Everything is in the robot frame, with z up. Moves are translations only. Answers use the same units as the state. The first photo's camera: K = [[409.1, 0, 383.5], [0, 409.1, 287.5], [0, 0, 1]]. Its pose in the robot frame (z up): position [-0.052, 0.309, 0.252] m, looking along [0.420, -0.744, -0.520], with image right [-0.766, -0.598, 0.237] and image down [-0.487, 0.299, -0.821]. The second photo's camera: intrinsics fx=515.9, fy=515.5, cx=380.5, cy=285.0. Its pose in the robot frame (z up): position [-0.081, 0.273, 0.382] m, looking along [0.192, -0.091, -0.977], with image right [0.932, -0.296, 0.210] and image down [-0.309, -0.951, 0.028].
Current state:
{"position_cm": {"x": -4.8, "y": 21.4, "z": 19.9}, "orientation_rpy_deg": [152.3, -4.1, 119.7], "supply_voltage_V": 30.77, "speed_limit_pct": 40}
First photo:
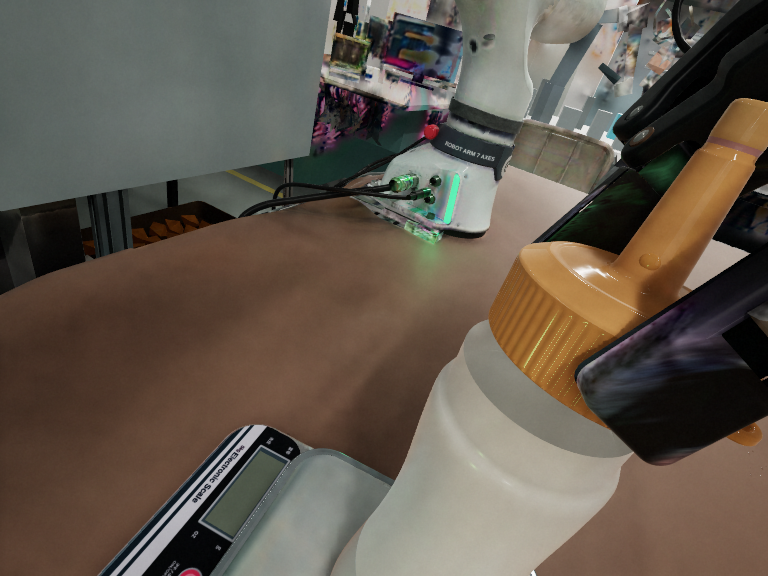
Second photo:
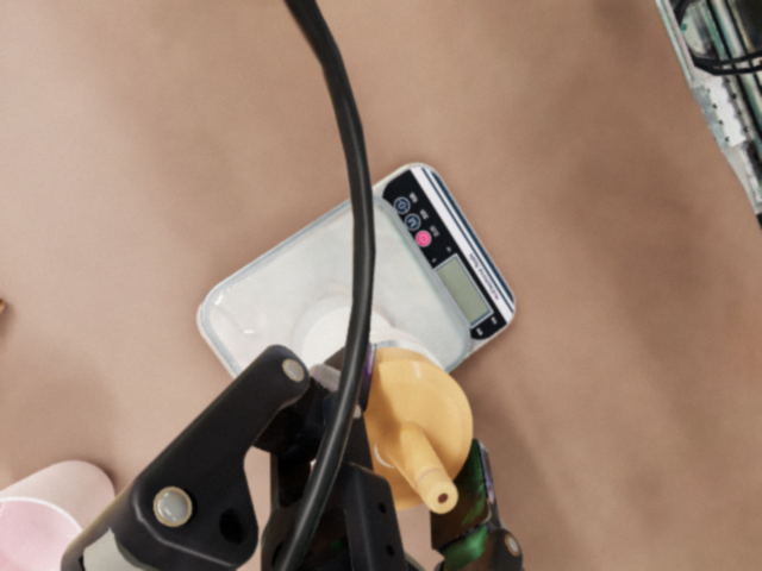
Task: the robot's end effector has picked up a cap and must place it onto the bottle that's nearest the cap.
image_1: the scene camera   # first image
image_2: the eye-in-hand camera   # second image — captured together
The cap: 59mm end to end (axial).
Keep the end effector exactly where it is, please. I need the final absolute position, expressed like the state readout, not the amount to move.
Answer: {"x": -4.8, "y": 21.4, "z": 19.9}
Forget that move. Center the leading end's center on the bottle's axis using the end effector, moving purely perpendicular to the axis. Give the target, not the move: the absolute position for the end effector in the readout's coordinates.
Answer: {"x": -4.3, "y": 21.6, "z": 19.9}
